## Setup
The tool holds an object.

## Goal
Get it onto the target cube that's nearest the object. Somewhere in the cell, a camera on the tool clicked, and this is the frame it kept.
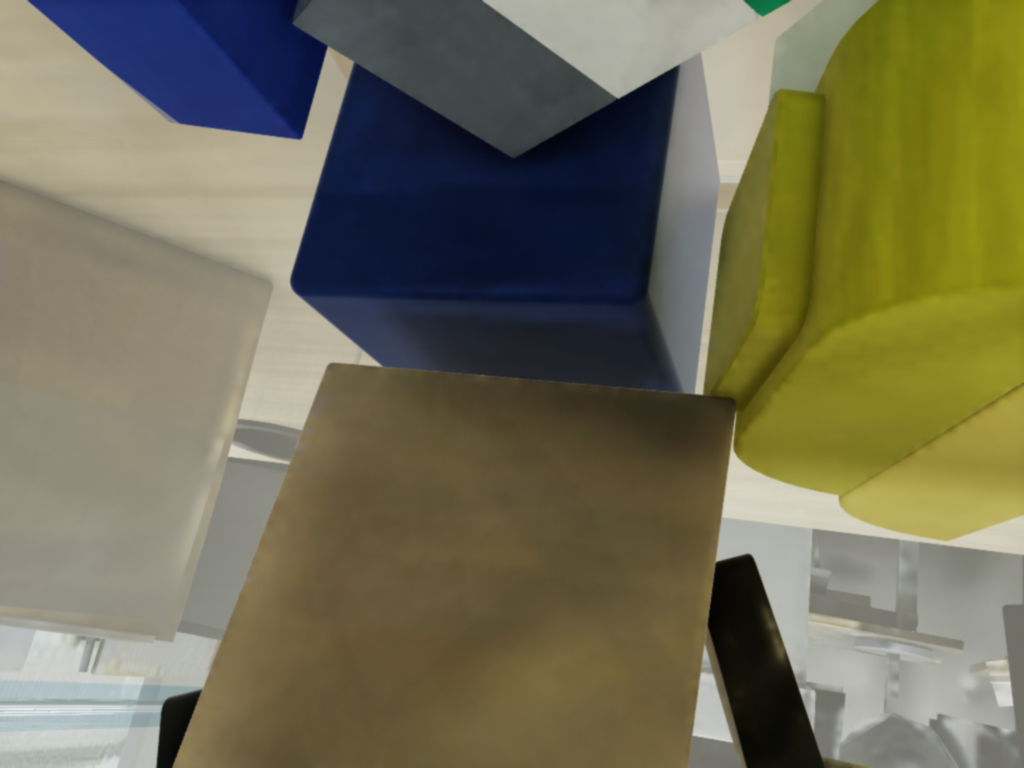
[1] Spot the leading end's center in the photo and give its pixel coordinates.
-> (540, 459)
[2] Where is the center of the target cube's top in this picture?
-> (507, 367)
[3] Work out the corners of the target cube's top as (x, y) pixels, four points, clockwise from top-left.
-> (281, 289), (641, 299), (691, 430), (426, 408)
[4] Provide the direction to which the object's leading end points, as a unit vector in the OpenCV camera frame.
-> [0.20, -0.89, 0.42]
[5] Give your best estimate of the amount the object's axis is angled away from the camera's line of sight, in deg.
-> 70
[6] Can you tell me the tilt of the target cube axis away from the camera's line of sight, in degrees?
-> 71
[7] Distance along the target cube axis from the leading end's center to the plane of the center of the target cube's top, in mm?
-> 13.5 mm
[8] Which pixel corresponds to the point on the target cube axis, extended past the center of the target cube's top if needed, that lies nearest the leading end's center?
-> (491, 450)
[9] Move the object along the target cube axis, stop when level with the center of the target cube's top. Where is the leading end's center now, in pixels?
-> (555, 375)
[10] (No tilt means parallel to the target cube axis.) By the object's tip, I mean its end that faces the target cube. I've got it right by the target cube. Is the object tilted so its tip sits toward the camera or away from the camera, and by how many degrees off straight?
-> Tip away from the camera, 6°
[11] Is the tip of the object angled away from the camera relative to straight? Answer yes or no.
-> yes
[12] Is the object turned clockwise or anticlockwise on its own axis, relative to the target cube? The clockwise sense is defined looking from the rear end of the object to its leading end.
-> Clockwise
